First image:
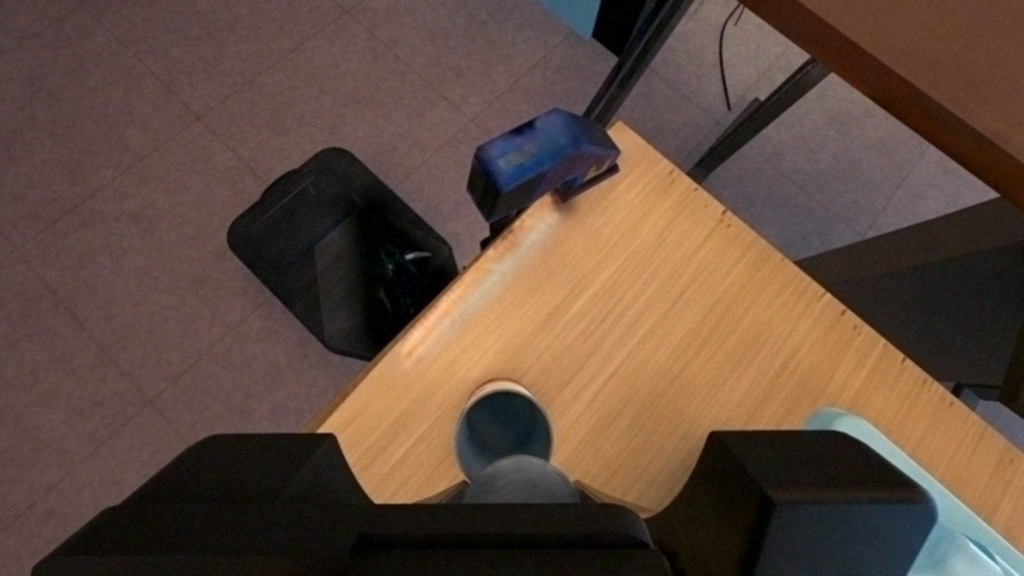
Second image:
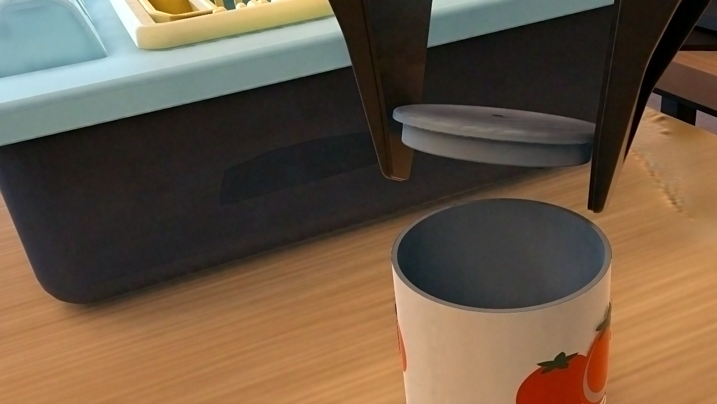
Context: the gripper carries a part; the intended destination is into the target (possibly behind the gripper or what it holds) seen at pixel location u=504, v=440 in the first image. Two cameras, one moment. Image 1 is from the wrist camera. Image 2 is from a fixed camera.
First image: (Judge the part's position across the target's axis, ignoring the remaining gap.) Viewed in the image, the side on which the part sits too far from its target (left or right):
Right
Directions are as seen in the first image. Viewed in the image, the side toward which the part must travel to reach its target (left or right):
Left
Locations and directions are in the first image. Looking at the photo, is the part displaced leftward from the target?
No
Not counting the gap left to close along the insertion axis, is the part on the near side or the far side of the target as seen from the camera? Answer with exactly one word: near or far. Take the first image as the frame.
far
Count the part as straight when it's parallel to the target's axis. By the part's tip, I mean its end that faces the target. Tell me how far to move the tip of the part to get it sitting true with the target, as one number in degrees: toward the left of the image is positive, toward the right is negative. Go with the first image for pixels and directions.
6°
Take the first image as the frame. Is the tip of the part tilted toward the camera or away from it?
toward
